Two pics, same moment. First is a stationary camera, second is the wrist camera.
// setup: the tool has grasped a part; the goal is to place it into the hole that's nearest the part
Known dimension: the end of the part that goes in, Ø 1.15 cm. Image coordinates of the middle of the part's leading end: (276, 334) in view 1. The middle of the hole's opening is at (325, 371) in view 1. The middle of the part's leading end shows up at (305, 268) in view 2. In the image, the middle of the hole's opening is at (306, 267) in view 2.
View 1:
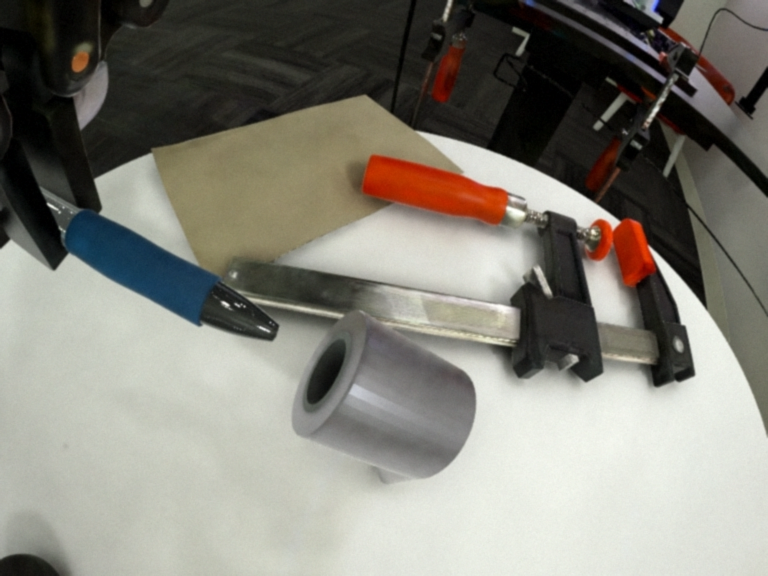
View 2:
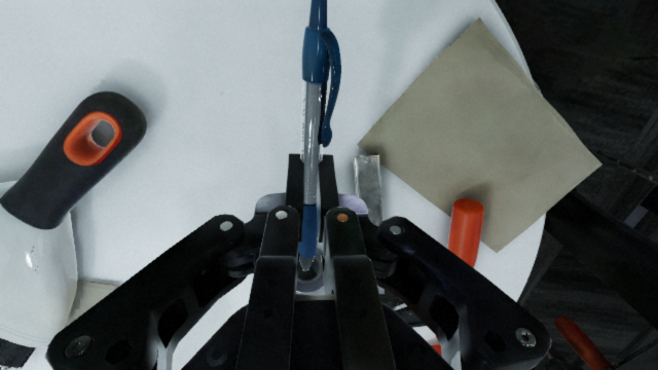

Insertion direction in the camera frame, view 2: [-0.08, 0.63, 0.78]

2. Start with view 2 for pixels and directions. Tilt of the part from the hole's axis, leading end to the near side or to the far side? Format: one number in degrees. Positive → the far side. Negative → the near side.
-14

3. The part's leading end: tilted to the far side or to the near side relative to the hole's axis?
Near side
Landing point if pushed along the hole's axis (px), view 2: (305, 279)
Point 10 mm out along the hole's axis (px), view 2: (306, 260)
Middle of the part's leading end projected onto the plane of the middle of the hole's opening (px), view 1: (339, 367)
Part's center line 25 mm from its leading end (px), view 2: (307, 239)
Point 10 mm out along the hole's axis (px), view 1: (288, 351)
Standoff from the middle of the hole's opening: 15.6 mm

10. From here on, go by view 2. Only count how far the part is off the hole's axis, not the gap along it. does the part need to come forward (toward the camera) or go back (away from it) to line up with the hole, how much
back, 7.8 mm
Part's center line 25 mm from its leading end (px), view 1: (174, 282)
